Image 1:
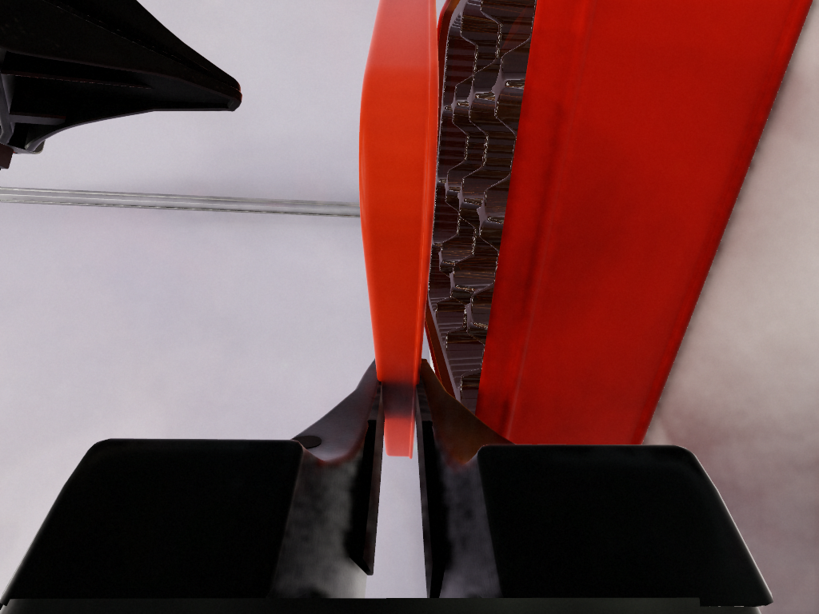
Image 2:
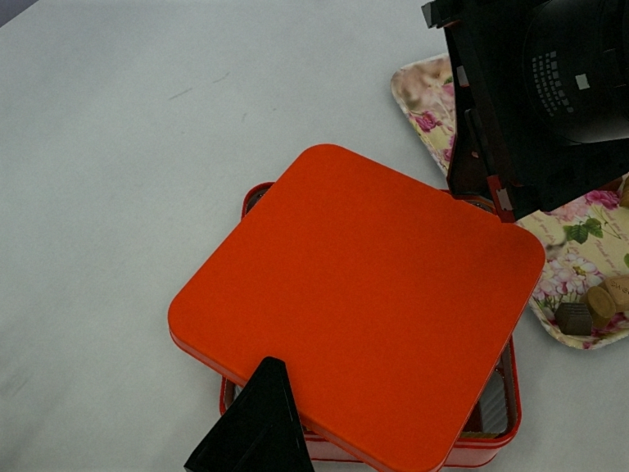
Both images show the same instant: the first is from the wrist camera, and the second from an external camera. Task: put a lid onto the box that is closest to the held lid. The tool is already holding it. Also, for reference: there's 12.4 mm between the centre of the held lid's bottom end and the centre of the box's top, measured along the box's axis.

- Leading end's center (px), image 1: [420, 212]
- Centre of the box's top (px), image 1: [446, 197]
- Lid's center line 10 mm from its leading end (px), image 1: [399, 211]
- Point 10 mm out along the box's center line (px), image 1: [426, 196]
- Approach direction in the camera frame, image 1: [1.00, 0.02, 0.09]
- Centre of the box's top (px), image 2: [370, 297]
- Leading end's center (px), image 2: [361, 291]
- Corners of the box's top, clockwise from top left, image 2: [245, 179], [495, 191], [526, 445], [215, 430]
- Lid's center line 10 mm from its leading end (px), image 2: [362, 282]
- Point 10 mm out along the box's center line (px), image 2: [371, 290]
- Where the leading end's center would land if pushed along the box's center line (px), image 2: [359, 299]
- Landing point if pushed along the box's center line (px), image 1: [446, 213]
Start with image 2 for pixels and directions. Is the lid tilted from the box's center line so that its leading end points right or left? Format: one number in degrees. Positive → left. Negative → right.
-2
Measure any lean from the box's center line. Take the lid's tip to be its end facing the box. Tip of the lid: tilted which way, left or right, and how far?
2° to the right
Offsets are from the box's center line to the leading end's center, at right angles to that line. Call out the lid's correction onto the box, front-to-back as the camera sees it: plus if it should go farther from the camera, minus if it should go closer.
+3.0 mm
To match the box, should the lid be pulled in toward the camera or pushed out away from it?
Pushed out
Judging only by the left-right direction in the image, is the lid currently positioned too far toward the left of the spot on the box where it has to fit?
Yes
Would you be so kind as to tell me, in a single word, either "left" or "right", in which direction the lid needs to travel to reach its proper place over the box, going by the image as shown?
right
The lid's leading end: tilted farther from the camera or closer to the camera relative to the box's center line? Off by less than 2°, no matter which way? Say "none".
Closer
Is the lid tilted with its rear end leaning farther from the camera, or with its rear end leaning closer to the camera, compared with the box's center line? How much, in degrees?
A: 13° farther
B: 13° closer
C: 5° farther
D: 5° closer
C
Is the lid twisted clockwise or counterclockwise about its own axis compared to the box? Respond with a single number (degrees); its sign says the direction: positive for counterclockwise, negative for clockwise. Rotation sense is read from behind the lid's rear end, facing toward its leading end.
-30
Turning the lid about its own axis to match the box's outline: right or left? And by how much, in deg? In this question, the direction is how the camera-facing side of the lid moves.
30° right
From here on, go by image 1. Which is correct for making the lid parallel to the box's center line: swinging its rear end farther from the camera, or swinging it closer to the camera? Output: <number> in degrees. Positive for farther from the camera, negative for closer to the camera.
-5
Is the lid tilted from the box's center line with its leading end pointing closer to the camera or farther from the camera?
Closer
